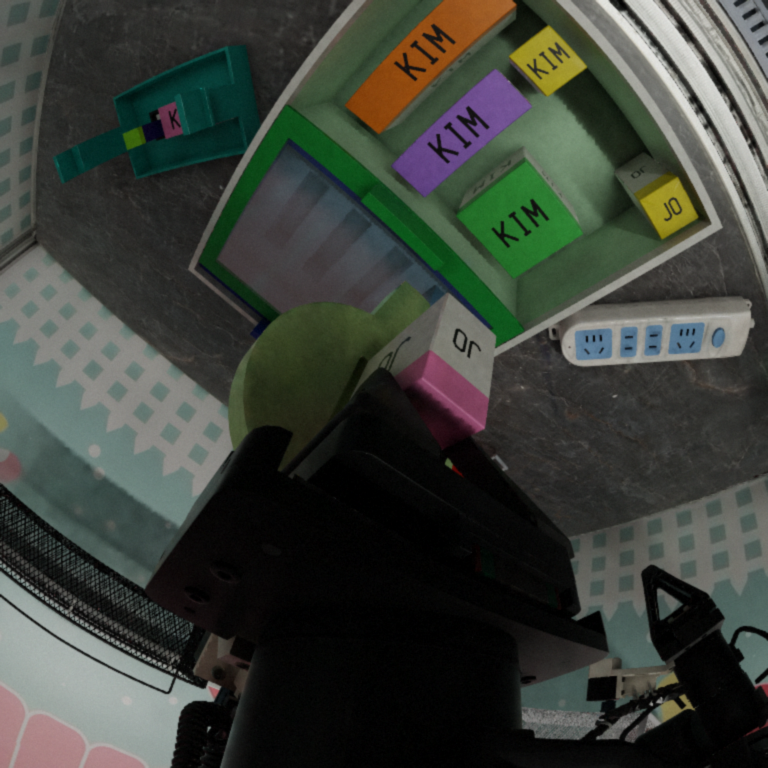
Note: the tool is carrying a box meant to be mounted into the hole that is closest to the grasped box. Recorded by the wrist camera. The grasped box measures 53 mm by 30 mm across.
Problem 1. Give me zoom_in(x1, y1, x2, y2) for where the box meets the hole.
zoom_in(240, 300, 530, 590)
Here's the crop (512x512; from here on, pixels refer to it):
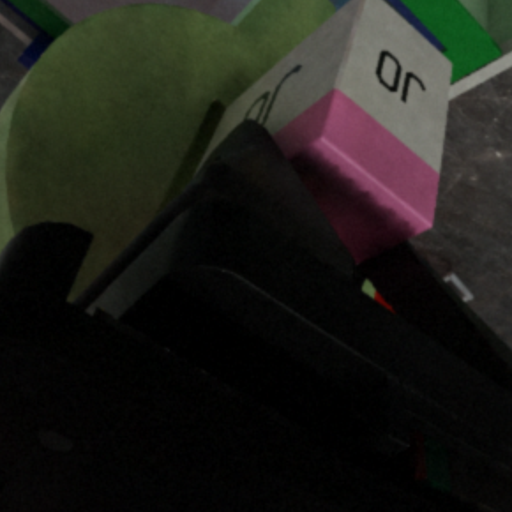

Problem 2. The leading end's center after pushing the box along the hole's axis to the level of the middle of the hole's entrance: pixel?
[230, 209]

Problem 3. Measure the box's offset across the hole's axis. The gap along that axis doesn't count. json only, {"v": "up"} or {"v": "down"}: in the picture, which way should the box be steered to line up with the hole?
{"v": "up"}

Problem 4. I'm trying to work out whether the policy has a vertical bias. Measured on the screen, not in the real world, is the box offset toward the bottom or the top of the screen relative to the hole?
Bottom

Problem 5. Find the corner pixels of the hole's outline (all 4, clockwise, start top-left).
[214, 97], [290, 161], [236, 311], [140, 243]

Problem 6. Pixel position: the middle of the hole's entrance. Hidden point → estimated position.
[224, 198]

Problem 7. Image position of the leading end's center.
[239, 204]

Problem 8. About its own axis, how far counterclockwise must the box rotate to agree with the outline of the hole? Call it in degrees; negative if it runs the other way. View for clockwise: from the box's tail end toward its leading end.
0

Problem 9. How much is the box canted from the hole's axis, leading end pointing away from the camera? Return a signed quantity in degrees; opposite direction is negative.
1

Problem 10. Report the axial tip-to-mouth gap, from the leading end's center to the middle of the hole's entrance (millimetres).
3.7

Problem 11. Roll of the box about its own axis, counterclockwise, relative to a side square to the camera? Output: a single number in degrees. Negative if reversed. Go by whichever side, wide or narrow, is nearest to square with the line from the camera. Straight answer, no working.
26

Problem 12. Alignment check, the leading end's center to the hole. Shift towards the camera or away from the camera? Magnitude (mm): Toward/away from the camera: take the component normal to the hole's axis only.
0.2 mm towards

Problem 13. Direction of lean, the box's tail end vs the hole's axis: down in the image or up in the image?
Up

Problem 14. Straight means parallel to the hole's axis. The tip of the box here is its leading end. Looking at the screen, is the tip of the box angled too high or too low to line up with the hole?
Too low

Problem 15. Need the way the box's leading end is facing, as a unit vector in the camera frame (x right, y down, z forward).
[-0.58, 0.44, 0.69]

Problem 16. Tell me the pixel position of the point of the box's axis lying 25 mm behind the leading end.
[297, 164]

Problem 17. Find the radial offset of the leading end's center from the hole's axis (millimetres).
3.5
